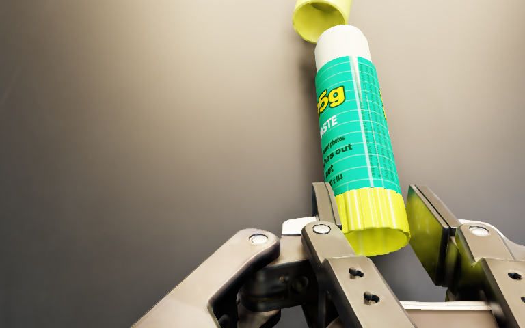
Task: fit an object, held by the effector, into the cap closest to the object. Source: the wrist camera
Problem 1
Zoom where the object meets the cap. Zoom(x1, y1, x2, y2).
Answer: zoom(230, 0, 470, 240)
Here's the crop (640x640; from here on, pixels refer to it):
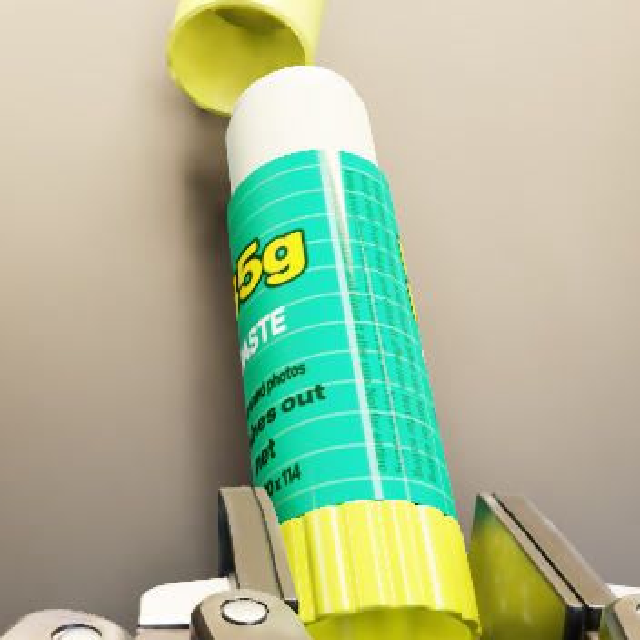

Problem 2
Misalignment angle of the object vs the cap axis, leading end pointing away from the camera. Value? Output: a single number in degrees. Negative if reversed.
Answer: 2

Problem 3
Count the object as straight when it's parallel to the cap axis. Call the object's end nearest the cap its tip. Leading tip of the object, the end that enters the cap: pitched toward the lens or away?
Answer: Away

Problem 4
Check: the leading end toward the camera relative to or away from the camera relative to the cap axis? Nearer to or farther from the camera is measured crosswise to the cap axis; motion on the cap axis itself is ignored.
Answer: toward

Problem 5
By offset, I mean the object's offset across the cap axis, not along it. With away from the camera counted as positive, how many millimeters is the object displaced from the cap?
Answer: -2.4 mm

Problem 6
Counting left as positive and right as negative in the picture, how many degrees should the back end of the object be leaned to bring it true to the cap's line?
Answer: 14°

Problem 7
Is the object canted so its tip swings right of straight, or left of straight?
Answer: Left
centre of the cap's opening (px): (238, 62)
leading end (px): (294, 115)
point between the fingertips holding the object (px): (363, 552)
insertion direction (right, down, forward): [0.24, -0.83, 0.50]
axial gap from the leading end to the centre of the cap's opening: 14.4 mm
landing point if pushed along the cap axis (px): (304, 65)
